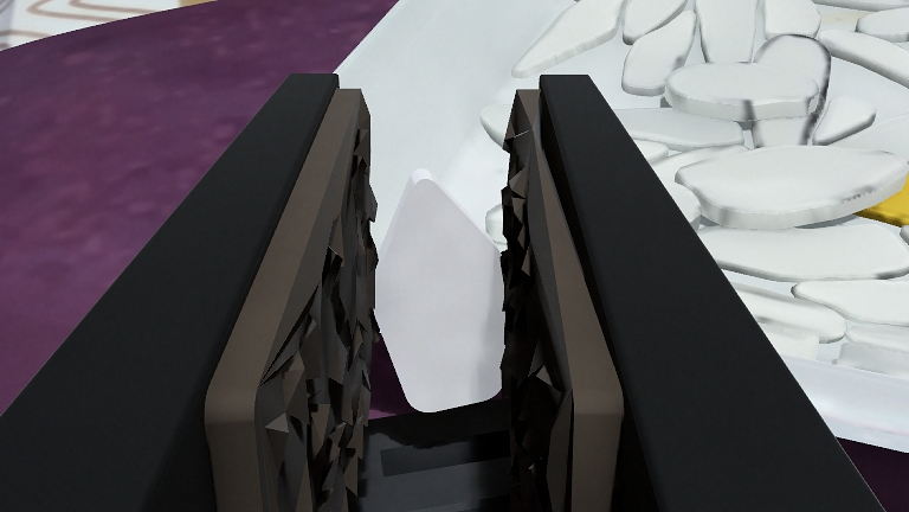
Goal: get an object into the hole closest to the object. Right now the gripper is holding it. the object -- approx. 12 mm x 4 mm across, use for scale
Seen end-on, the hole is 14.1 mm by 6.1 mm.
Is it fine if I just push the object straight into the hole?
Not yet. Swing the object's tail end 6.2° to the far side, pivoting on its leading end. Then guide it straight in.

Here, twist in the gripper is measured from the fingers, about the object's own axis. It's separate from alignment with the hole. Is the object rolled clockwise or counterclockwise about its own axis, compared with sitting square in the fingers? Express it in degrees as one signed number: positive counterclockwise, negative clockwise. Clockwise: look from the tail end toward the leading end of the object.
7.6
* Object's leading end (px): x=454, y=398
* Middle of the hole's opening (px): x=456, y=451
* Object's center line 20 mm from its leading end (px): x=427, y=188
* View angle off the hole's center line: 66.4°
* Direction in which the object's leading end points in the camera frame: [0.12, 0.94, 0.31]
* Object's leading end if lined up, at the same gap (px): x=450, y=400
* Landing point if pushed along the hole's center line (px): x=461, y=448
